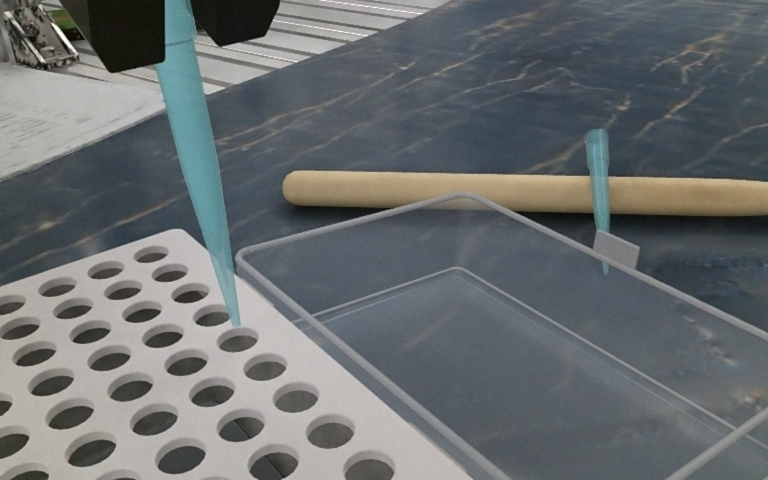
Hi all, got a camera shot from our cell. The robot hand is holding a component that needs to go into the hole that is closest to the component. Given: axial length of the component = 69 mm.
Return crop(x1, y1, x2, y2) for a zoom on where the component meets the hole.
crop(120, 190, 370, 440)
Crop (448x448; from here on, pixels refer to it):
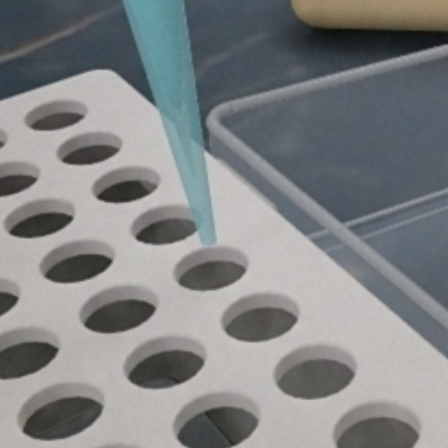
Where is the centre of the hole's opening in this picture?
(210, 267)
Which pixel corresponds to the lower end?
(209, 242)
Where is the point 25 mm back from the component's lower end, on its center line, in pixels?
(158, 22)
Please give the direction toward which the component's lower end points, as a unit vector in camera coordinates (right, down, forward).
[0.12, 0.91, 0.40]
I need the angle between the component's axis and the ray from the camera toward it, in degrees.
62°
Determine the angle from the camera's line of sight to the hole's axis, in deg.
54°
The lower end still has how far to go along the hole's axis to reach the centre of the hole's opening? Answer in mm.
3.1 mm
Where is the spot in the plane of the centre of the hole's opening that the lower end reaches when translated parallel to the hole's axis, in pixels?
(212, 265)
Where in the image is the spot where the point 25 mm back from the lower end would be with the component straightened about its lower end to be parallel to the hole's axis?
(176, 31)
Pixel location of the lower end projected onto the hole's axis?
(207, 244)
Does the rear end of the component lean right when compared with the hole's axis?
No
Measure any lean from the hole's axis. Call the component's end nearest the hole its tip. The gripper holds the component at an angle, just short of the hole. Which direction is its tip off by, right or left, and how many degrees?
Right, 4 degrees
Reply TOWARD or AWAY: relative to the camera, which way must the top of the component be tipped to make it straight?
TOWARD
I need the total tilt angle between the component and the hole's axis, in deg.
8°
